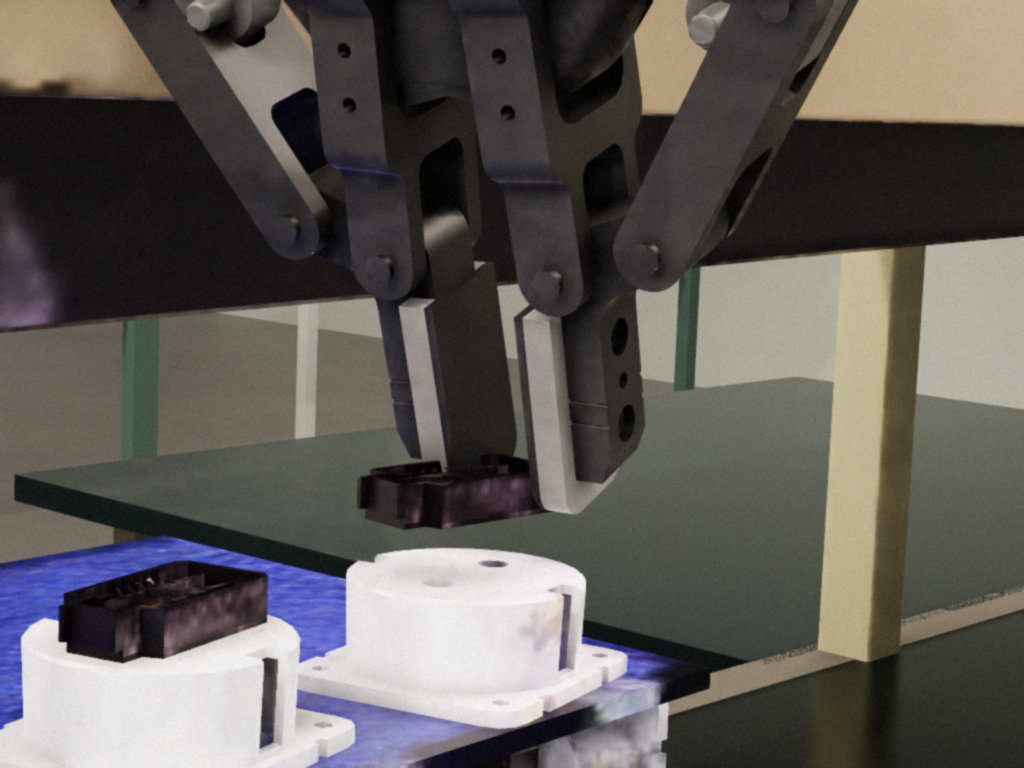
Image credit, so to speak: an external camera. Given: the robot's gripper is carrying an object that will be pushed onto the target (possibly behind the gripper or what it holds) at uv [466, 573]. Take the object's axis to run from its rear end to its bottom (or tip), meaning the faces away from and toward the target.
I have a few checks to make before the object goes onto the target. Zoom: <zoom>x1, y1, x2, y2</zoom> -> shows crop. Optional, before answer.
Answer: <zoom>290, 350, 700, 760</zoom>
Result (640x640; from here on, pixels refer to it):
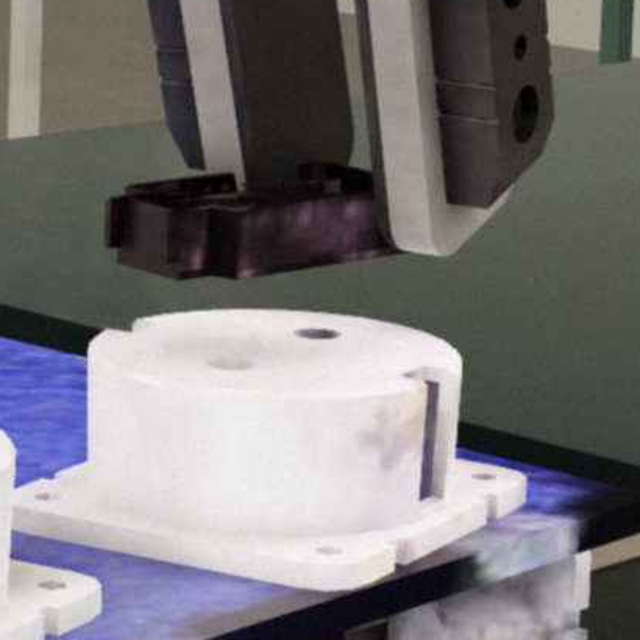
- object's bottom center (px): (261, 252)
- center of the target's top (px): (275, 348)
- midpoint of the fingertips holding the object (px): (361, 151)
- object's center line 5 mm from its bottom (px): (263, 208)
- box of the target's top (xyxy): [88, 308, 462, 393]
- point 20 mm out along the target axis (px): (282, 170)
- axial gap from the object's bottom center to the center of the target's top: 11.3 mm
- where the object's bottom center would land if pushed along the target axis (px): (258, 353)
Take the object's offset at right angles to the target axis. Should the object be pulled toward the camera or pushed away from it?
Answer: pushed
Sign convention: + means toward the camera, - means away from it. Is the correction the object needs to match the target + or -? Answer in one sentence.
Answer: The correction is -.
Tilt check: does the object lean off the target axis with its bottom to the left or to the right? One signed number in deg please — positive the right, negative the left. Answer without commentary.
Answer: 0.1
